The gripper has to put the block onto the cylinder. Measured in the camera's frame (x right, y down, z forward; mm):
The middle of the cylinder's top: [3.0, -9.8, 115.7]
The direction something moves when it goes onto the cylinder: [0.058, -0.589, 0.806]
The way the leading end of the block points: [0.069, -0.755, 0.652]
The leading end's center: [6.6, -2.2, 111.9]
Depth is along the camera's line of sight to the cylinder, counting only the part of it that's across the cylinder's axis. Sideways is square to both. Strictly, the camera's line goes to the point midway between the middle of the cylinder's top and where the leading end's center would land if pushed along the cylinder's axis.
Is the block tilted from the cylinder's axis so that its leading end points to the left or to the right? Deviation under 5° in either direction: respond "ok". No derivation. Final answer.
ok
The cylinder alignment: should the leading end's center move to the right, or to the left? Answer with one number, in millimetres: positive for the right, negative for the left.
-4
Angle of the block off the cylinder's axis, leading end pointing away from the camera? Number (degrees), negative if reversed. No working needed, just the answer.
-13
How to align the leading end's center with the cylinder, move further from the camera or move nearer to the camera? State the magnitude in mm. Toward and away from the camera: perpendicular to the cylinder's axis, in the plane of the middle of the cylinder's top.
4 mm nearer
